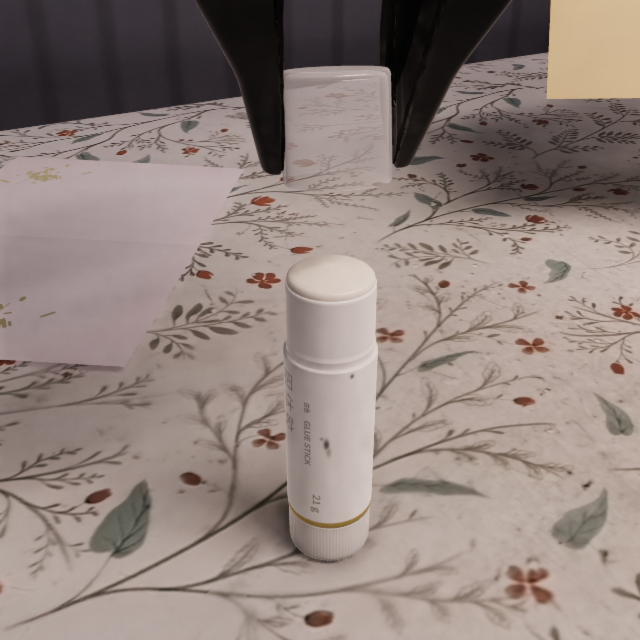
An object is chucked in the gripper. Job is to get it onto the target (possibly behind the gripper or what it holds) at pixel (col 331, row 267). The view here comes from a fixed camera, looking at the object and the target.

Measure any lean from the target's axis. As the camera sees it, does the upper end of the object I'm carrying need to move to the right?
Yes
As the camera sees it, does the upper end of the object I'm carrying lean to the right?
No
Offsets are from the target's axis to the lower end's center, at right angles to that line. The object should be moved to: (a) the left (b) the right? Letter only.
a
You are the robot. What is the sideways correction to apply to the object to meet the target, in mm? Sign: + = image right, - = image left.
-1.4 mm
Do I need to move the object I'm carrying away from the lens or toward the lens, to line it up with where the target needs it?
I need to move it toward the lens.
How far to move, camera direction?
0.9 mm toward the camera.
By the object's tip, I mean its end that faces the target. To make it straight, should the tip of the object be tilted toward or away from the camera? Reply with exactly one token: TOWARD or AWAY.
AWAY
